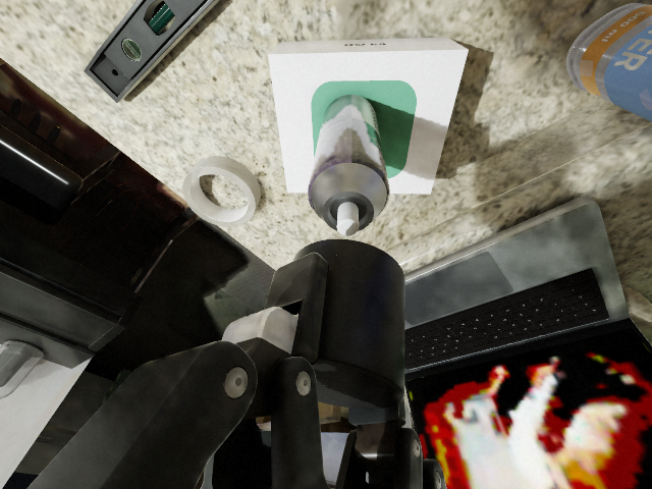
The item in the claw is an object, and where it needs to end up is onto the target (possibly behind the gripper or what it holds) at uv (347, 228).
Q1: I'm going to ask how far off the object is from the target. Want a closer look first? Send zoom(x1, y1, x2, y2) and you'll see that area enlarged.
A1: zoom(230, 190, 450, 410)
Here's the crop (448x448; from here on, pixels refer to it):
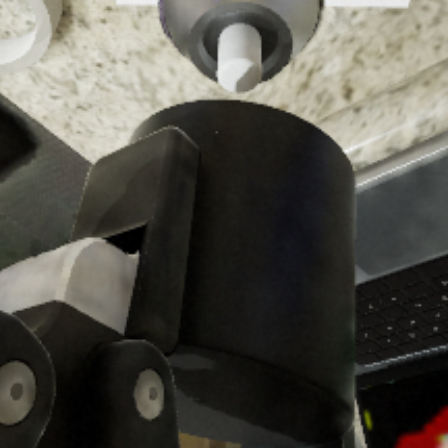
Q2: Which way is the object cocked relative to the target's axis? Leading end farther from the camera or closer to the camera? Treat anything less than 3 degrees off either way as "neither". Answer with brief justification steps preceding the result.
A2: If it were straight, the object would be seen about 50° from end-on
It's seen about 55° from end-on
Its rear end leans 55 - 50 = 5° farther from the camera, so its leading end points closer to the camera
So: Closer
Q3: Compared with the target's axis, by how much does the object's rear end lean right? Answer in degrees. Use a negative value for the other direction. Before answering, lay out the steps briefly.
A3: Leading end at x=237, y=178
30 mm back along its center line: x=215, y=306
If it were straight, that would be at x=235, y=302
The difference has a component of 20.0 px left
At about 5.33 px/mm, that's 20.0 / 5.33 = 3.8 mm
Its rear end leans asin(3.8 / 30) = 7° that way, so its leading end points right
So: -7
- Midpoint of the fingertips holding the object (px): x=230, y=219
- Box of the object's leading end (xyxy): [126, 98, 355, 238]
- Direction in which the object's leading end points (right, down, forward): [0.18, -0.73, 0.66]
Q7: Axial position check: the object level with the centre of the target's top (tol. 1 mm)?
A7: No
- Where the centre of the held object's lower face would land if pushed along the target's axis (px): x=238, y=79
